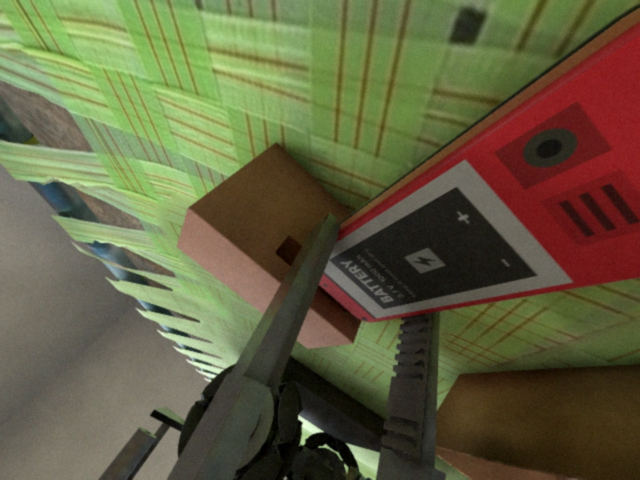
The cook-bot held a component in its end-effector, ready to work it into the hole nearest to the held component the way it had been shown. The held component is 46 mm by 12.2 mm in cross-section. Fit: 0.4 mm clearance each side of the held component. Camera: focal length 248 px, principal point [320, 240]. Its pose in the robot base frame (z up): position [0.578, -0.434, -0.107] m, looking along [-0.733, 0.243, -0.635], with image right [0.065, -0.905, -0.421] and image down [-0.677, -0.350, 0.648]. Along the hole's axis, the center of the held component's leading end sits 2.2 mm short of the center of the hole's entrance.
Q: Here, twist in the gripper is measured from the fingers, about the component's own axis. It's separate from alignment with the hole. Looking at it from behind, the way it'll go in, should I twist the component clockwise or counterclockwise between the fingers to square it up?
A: counterclockwise
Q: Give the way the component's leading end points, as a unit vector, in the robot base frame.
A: [-0.85, 0.52, -0.04]
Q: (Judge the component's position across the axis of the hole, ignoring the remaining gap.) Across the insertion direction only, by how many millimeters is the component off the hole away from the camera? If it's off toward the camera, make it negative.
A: +5 mm
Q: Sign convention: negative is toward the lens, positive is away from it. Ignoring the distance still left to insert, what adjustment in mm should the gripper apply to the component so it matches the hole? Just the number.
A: -5
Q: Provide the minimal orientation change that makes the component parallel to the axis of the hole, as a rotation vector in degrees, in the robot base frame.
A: [1, 2, -1]
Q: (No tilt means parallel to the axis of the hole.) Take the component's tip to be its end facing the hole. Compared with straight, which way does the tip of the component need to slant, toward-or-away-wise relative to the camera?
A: Toward the camera
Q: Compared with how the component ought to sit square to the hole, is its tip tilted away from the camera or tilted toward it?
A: Away from the camera
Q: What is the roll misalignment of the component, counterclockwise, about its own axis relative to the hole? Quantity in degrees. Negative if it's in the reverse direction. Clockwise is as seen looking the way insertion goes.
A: -1
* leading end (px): [335, 285]
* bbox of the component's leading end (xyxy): [297, 250, 368, 321]
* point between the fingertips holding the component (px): [377, 264]
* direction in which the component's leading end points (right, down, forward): [-0.51, 0.37, 0.78]
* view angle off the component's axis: 37°
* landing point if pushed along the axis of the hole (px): [332, 286]
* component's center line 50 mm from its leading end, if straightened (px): [421, 249]
